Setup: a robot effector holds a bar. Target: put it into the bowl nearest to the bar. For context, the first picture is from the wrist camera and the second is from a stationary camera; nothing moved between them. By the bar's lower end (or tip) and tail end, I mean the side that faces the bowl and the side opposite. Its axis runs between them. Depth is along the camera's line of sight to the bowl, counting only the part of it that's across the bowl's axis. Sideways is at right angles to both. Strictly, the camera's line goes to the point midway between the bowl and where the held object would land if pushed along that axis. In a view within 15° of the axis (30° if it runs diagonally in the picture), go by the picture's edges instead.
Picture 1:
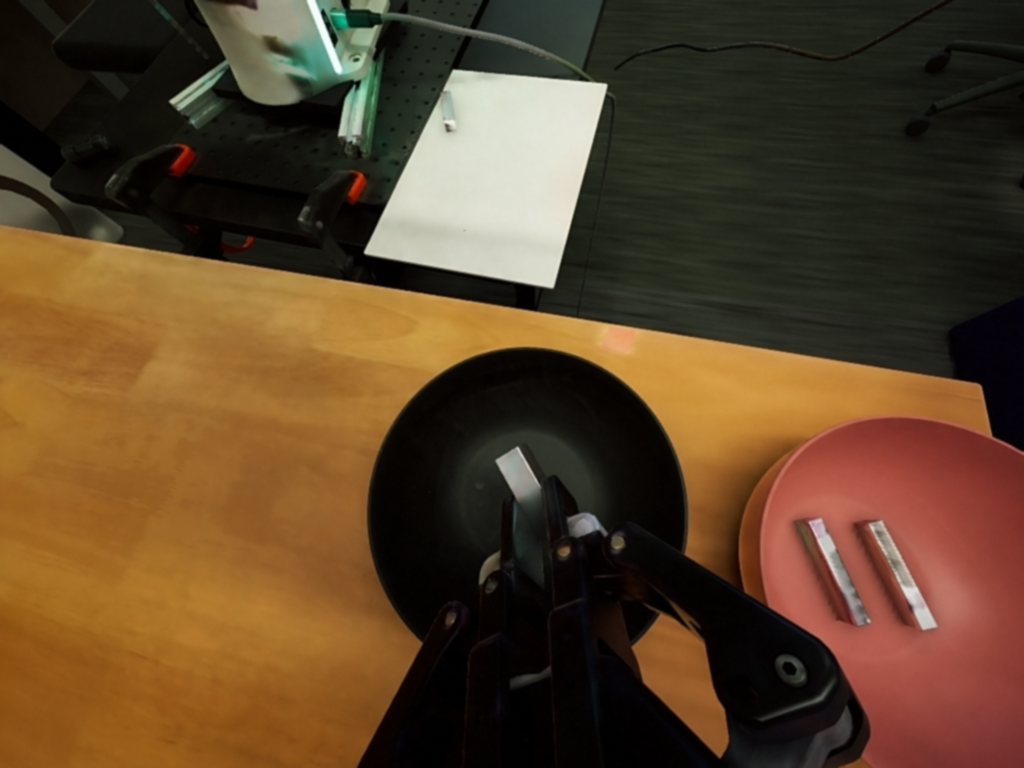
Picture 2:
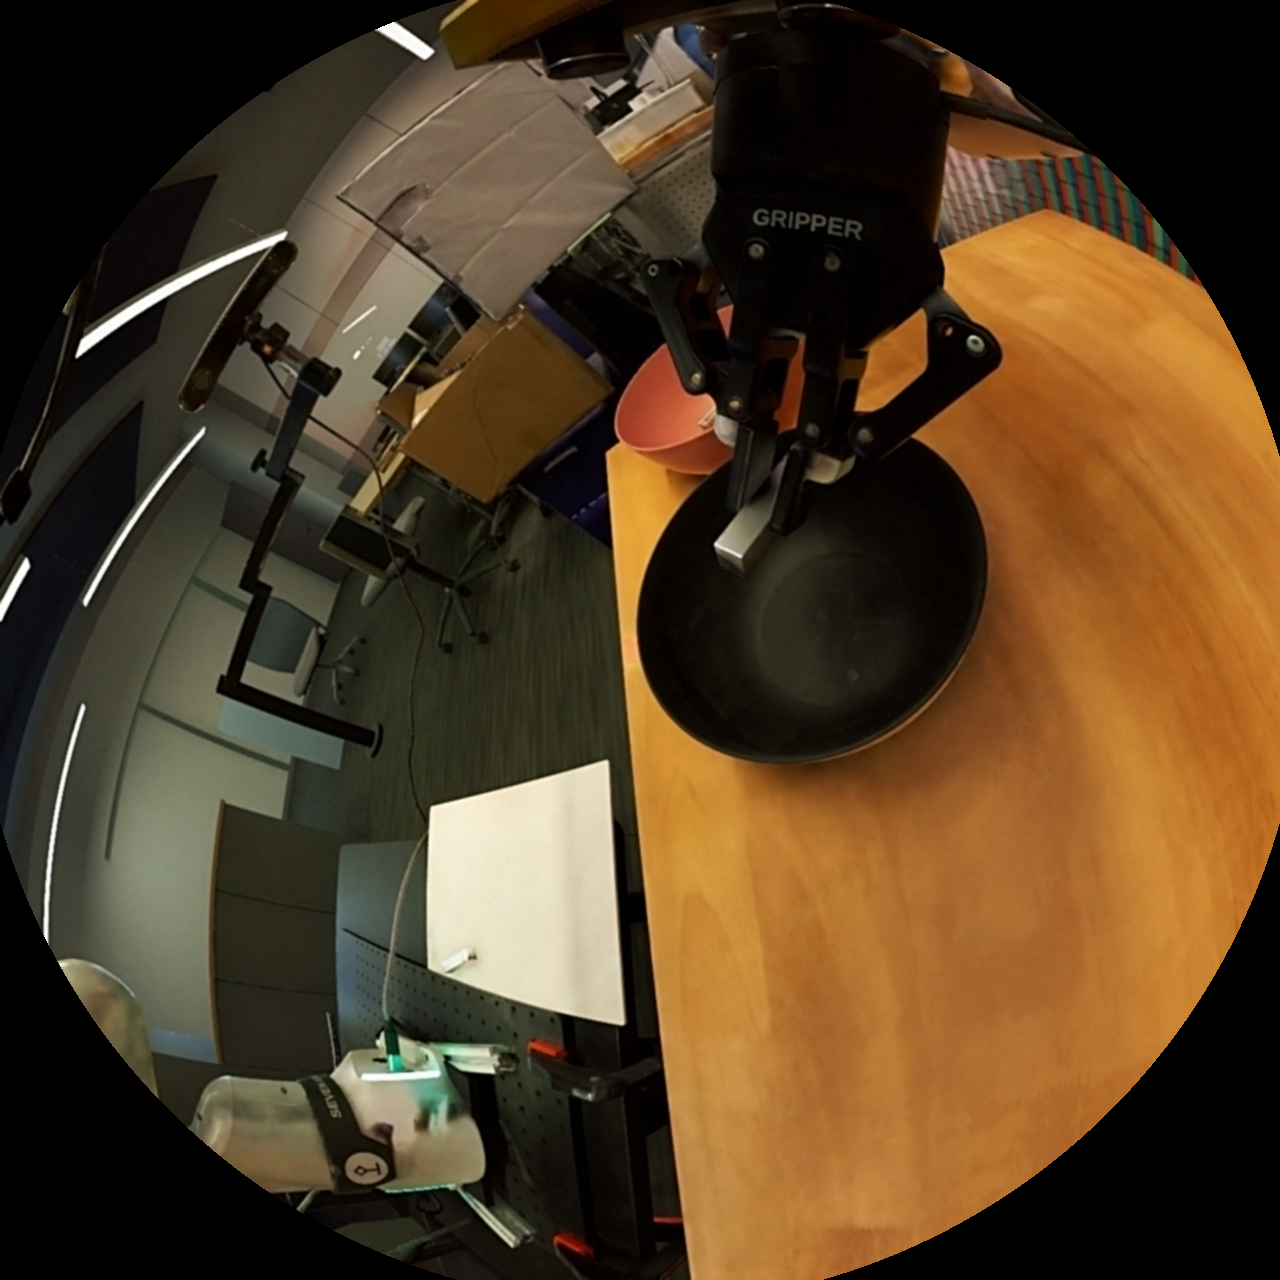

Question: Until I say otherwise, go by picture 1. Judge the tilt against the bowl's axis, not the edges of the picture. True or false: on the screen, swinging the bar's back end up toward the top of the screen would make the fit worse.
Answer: False

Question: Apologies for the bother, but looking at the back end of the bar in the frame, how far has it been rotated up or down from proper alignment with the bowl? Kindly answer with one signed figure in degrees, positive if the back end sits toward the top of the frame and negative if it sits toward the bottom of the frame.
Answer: -19°

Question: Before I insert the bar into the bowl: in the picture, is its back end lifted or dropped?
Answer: Dropped

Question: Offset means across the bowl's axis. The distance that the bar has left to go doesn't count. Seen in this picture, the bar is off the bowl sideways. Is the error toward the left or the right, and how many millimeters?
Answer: Toward the right, 11.2 mm

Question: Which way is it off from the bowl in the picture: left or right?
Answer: Right

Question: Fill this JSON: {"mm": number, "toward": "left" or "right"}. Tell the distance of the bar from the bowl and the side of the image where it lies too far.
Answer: {"mm": 11.2, "toward": "right"}

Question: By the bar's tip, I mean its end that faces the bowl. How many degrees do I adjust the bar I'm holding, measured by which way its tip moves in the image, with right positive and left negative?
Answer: -10°

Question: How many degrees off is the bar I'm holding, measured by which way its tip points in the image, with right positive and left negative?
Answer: 10°

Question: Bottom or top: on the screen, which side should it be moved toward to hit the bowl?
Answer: top

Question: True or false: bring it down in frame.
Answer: False
